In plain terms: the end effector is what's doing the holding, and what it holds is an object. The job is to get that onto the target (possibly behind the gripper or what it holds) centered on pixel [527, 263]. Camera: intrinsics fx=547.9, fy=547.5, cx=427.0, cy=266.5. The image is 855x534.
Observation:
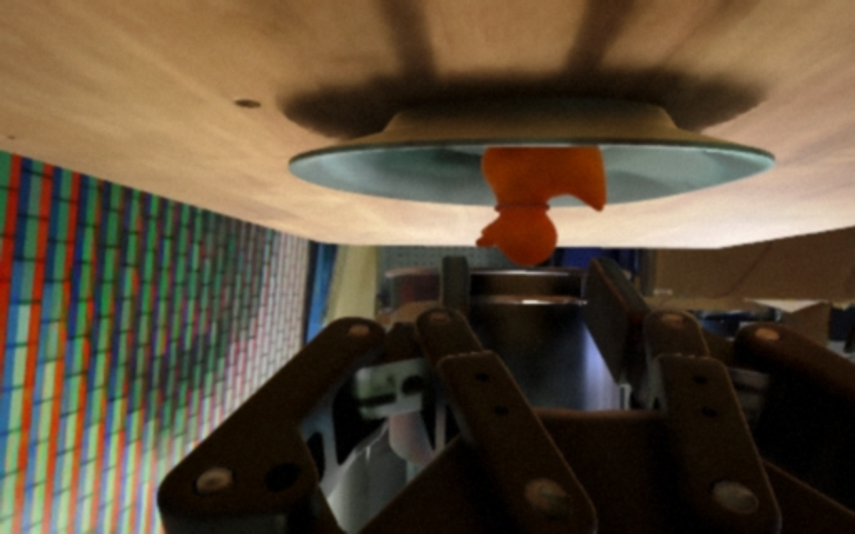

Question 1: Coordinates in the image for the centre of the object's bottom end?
(504, 272)

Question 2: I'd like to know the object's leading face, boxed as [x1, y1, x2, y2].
[384, 265, 631, 276]

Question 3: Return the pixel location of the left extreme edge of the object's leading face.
(387, 272)

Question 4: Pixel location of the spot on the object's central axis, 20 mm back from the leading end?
(504, 322)

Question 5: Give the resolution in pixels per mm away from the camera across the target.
0.1

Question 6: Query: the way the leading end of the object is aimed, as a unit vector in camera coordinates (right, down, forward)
[0.01, -1.00, 0.06]

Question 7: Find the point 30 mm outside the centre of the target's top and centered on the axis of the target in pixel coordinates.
(526, 338)

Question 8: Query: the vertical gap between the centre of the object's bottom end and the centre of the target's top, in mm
3.7

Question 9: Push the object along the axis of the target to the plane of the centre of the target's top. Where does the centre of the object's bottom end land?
(504, 263)

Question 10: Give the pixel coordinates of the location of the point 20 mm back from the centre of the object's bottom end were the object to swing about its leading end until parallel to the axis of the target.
(503, 322)

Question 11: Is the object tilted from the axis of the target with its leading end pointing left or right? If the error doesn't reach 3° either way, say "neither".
neither

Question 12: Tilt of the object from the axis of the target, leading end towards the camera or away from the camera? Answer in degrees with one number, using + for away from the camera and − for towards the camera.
1

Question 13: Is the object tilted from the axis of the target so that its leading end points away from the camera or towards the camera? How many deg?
1° away

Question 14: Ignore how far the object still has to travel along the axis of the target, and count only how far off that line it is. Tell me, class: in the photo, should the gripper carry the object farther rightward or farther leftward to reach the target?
It should carry it farther rightward.

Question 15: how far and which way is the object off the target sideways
8.9 mm left
